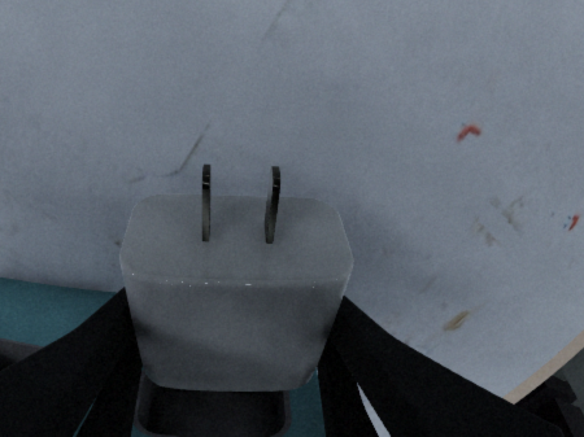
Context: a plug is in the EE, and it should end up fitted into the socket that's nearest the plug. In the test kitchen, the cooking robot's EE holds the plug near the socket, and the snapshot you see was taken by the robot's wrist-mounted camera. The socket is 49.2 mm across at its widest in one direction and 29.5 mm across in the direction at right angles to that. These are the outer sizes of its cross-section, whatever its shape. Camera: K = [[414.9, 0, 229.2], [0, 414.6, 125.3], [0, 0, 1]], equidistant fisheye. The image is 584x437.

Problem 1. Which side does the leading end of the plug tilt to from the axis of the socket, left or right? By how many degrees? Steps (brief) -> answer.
Leading end at (229, 352)
50 mm back along its center line: (237, 227)
If it were straight, that would be at (232, 217)
The difference has a component of 4.9 px right
At about 4.76 px/mm, that's 4.9 / 4.76 = 1.0 mm
Its tail end leans asin(1.0 / 50) = 1° that way, so its leading end points left
Answer: 1° left
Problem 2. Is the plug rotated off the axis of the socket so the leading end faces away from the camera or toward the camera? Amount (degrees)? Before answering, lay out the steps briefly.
If it were straight, the plug would be seen about 35° from end-on
It's seen about 31° from end-on
Its tail end leans 35 - 31 = 4° toward the camera, so its leading end points away from the camera
Answer: 4° away
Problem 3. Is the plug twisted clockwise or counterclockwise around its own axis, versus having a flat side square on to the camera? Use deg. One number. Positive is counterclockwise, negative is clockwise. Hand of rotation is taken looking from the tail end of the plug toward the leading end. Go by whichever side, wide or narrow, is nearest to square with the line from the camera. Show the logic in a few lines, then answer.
Across its leading end, its midline runs from (148, 348) to (309, 352)
Square to the camera, that would run from (149, 345) to (309, 355)
So it's rolled about 3° counterclockwise
Answer: 3
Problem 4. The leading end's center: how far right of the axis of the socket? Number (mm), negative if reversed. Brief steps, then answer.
Leading end at (229, 352), socket at (211, 401)
Gap along the axis ≈ 30.8 mm
Pushed straight in, it lands at (227, 401)
Its miss has a component of 16.1 px right
Scale that way ≈ 2.95 px/mm
Offset = 16.1 / 2.95 = 5.5 mm
Answer: 5.5
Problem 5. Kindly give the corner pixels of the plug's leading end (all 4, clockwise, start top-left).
(154, 312), (303, 316), (314, 391), (142, 388)
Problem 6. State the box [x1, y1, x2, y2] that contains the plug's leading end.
[142, 312, 314, 391]
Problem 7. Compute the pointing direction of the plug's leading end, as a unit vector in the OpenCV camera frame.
[-0.04, 0.88, 0.46]
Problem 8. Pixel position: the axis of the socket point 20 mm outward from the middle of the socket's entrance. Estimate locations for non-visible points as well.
(210, 371)
